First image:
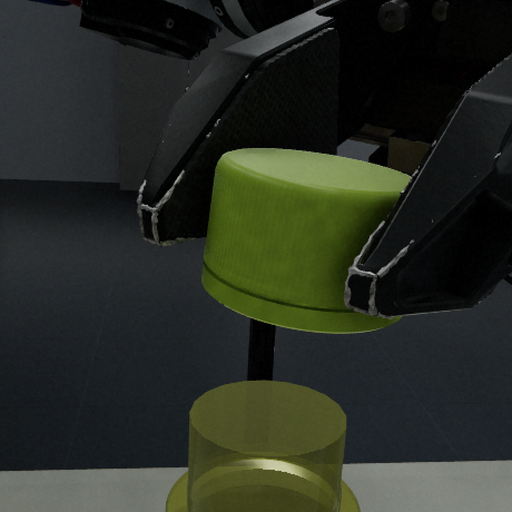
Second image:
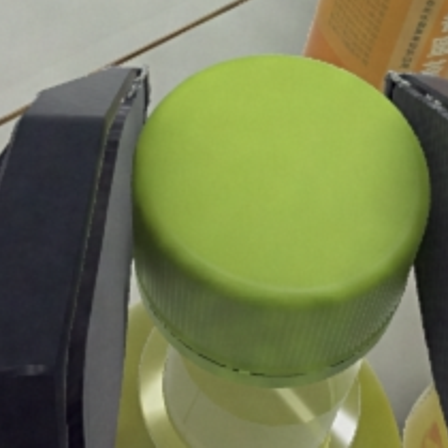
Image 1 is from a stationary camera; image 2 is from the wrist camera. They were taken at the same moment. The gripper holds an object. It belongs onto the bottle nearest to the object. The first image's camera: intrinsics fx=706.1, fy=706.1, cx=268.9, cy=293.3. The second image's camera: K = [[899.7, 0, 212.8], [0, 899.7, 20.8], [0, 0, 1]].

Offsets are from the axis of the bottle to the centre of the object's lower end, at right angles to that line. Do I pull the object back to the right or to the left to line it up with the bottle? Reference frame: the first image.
left
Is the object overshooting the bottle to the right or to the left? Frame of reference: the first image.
right
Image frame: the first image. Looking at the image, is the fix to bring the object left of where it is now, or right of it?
The fix is to bring it left.
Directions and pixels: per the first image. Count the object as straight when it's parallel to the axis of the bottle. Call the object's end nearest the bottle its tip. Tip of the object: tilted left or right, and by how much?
Left by 4.8°
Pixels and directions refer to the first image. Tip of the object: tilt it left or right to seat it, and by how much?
Right by 4.8°
